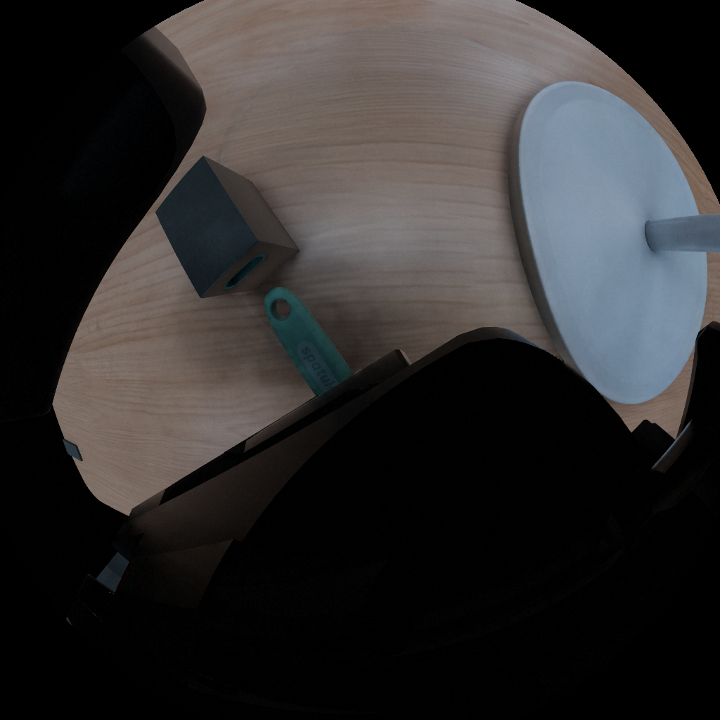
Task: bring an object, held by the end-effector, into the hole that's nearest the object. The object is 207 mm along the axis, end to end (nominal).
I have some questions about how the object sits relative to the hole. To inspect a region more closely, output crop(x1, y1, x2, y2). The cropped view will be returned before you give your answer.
crop(190, 220, 370, 400)
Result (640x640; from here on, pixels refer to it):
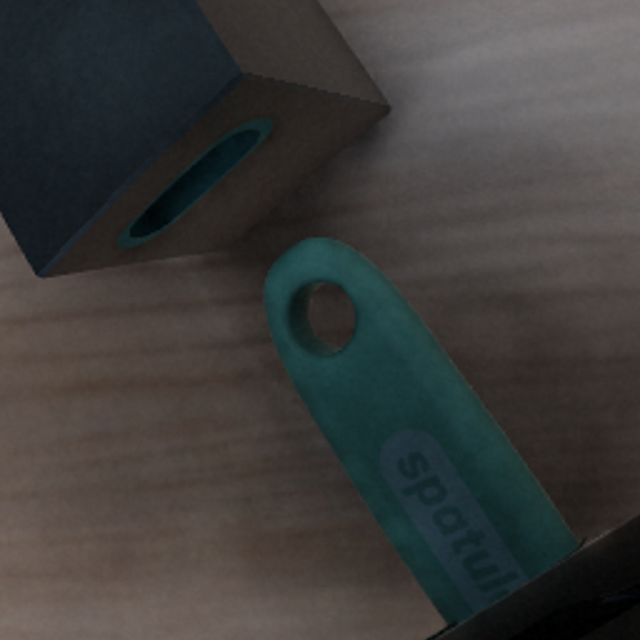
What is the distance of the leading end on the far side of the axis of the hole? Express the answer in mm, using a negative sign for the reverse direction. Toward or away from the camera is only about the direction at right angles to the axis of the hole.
+4
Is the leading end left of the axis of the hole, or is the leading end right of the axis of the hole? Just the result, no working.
Right
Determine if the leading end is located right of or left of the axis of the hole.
Right
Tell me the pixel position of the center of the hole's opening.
[192, 184]
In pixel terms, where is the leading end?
[288, 250]
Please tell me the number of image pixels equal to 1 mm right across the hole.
9.9
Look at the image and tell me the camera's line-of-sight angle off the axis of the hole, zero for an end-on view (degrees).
71
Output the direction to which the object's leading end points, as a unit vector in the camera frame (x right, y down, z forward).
[-0.54, -0.82, -0.18]
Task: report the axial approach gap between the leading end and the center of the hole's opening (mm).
11
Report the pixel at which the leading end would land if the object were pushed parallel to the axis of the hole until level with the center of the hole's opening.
[236, 170]
